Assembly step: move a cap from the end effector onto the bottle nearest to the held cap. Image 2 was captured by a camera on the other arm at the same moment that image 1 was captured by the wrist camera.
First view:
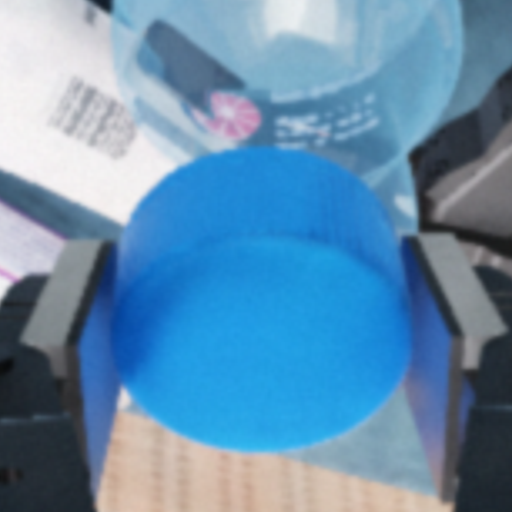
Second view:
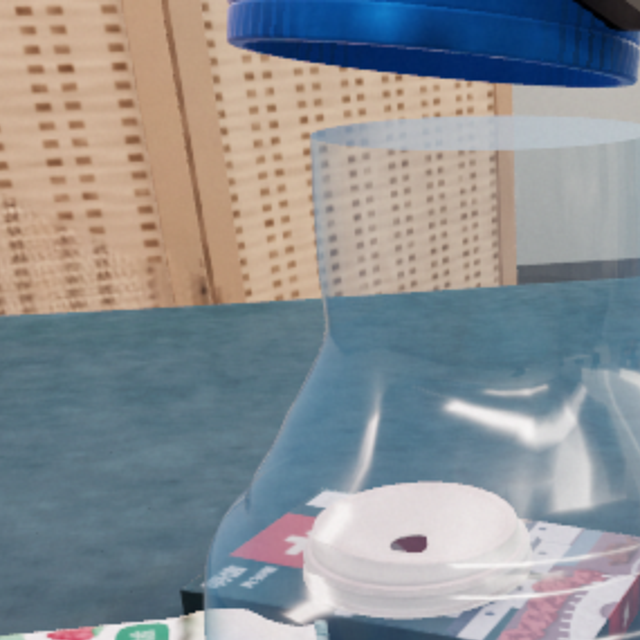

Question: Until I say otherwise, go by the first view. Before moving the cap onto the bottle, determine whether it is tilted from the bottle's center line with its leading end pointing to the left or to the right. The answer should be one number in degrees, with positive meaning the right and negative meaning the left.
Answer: 1
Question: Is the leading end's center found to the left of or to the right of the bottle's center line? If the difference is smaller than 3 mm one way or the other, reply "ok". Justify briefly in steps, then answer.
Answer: Leading end at [259, 263], bottle at [306, 234]
Gap along the axis ≈ 5.6 mm
Pushed straight on, it lands at [258, 235]
Its miss has a component of 48.4 px to the left
Scale that way ≈ 6.74 px/mm
Offset = 48.4 / 6.74 = 7.2 mm
=> Left
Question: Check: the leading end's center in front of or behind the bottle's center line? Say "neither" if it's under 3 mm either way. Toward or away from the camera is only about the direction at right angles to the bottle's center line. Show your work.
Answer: The first view: leading end at [259, 263], bottle at [306, 234]
The second view: leading end at [435, 66], bottle at [483, 129]
Let g be the gap along the axis, d the offset away from the first view's camera, and s the offset to the right in the first view
s ≈ -7.2 mm
In the first view it looks 3.5 mm out along the axis: 0.72 g + 0.7 d + 0.02 s = 3.5
In the second view it looks 6.2 mm out along the axis: 0.99 g - 0.07 d - 0.07 s = 6.2
Solving: g = 5.7 mm, d = -0.7 mm
=> neither
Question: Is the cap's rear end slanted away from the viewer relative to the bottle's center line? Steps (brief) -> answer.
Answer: If it were straight, the cap would be seen about 47° from end-on
It's seen about 38° from end-on
Its rear end leans 47 - 38 = 9° toward the viewer, so its leading end points away from the viewer
=> No
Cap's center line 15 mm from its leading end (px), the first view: [261, 330]
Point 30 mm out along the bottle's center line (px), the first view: [323, 396]
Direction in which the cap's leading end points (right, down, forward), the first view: [-0.04, -0.47, 0.88]
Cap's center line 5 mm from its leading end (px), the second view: [438, 13]
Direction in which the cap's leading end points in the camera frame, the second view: [-0.09, 0.96, 0.26]
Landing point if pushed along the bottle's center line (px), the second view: [438, 124]
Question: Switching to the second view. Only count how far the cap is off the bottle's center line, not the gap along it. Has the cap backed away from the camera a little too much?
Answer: Yes
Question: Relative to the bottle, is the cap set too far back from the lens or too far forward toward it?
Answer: Too far back from the lens, 5.7 mm.
